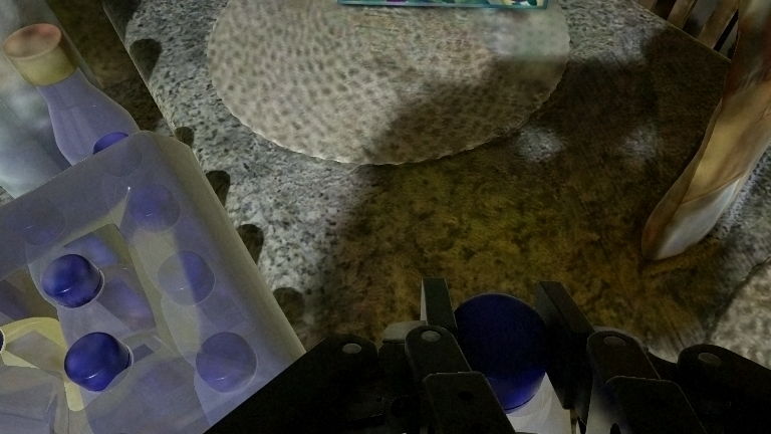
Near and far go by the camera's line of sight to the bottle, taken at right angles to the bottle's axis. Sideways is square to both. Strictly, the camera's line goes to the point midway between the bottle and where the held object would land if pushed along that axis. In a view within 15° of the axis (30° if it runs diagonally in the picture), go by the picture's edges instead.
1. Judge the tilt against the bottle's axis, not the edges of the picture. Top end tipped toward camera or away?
away
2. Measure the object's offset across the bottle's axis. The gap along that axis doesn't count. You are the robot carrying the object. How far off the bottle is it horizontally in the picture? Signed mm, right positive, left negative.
-6.9 mm
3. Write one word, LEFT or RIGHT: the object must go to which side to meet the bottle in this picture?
RIGHT
